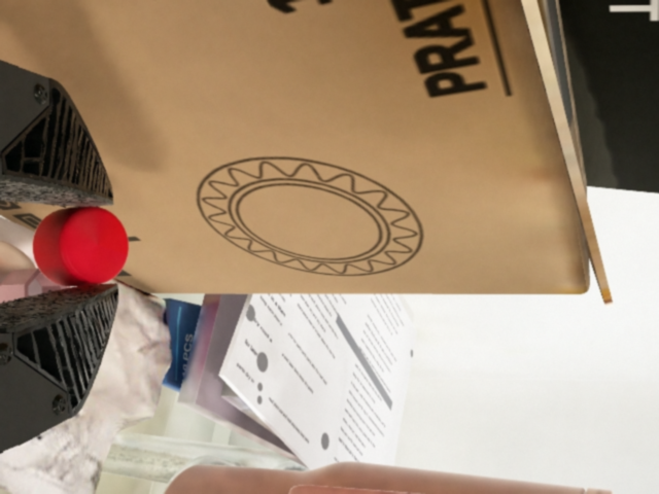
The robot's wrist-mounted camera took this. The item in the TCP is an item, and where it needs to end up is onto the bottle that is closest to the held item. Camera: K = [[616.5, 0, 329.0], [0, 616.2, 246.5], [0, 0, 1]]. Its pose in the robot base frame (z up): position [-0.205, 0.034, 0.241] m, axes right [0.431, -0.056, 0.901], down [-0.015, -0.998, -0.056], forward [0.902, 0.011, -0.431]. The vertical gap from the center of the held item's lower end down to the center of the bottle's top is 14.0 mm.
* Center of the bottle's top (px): (48, 294)
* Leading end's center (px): (67, 247)
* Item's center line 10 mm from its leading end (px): (87, 246)
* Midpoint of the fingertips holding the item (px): (102, 245)
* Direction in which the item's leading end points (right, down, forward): [-0.82, 0.05, 0.57]
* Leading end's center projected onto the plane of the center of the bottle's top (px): (36, 250)
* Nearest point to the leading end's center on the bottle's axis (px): (80, 293)

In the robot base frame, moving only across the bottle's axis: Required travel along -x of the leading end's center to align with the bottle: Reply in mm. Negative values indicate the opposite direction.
-3.8

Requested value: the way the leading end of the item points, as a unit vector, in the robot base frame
[0.17, 0.00, -0.99]

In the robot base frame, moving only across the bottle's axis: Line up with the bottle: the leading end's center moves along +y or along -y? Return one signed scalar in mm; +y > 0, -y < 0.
-14.6

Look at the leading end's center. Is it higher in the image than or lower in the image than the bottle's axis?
Higher

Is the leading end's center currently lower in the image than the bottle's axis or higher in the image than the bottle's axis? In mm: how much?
14.5 mm higher

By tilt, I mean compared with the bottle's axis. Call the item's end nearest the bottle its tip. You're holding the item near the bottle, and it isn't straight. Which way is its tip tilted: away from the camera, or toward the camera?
away

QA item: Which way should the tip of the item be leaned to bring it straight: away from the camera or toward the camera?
The tip should be leaned 10° toward the camera.

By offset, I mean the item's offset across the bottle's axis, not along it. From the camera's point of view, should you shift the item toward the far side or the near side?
The far side

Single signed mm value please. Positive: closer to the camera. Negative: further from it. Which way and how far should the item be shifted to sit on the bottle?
-3.9

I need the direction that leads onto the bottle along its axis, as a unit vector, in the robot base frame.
[0.00, 0.00, -1.00]

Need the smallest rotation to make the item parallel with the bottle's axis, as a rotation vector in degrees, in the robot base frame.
[0, 10, 0]
